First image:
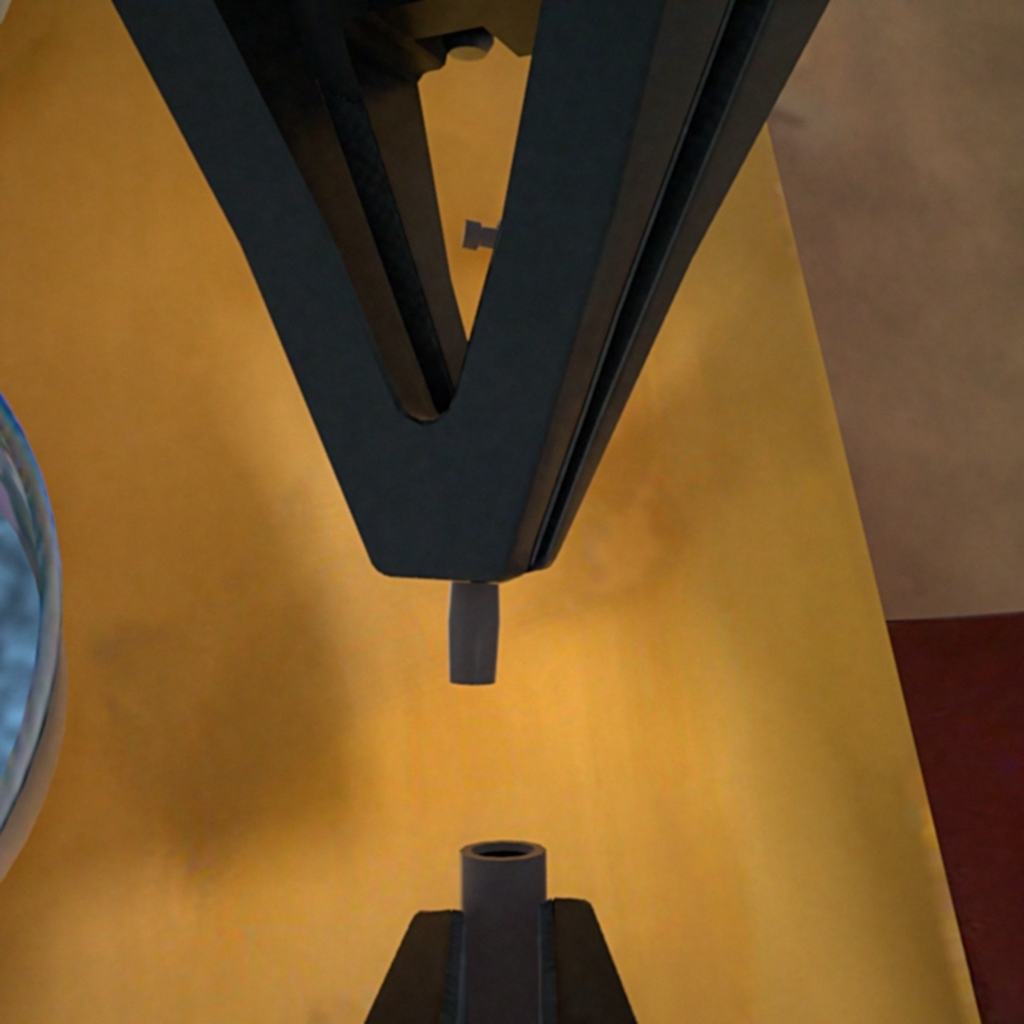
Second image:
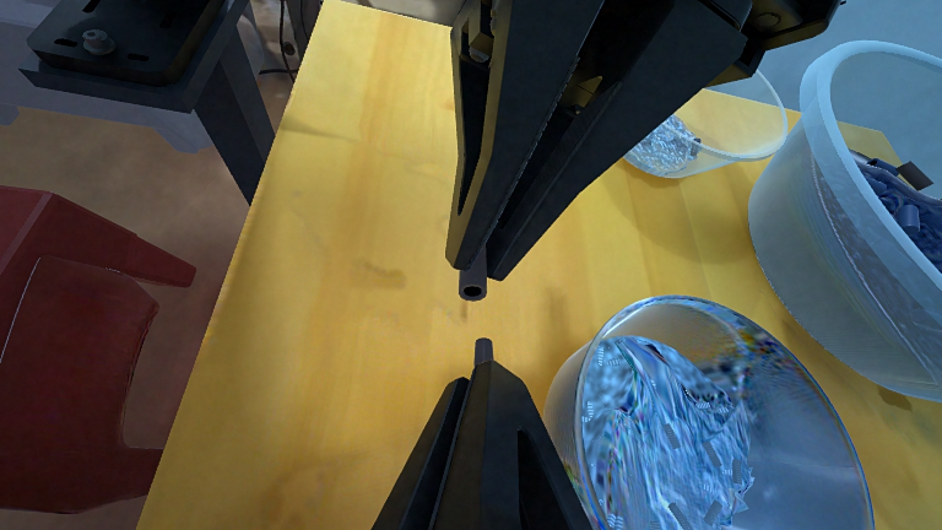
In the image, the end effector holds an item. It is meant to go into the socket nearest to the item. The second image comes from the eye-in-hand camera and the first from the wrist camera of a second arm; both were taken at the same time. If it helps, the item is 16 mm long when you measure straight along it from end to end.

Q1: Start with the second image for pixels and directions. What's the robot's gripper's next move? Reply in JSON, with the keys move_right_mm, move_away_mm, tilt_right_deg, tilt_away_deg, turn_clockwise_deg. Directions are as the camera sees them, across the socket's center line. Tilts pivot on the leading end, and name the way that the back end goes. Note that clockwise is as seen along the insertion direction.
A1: {"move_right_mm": -3.4, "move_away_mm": 0.1, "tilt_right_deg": -1, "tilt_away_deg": 4, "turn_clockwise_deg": 0}
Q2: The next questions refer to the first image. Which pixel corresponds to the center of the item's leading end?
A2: (472, 682)
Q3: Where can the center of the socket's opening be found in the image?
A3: (502, 850)
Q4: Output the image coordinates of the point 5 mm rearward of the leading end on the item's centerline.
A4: (473, 631)
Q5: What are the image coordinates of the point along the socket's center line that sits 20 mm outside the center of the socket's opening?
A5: (503, 645)
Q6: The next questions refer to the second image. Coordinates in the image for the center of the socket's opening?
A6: (472, 292)
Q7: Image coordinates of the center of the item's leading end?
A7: (483, 342)
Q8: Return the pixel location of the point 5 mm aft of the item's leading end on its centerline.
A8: (483, 359)
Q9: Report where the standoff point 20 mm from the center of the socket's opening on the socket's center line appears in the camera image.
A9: (470, 354)
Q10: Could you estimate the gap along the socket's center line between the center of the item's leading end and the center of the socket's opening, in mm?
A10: 16
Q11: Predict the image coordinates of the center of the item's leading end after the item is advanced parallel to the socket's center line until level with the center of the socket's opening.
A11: (484, 292)
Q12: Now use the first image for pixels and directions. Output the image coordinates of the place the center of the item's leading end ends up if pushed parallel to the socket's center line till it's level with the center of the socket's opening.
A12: (471, 854)
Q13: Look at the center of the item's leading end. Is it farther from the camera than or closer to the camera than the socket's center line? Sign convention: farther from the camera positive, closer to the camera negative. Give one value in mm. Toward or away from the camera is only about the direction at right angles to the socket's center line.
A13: -2
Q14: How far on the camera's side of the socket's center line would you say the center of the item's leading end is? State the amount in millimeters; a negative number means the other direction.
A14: 2
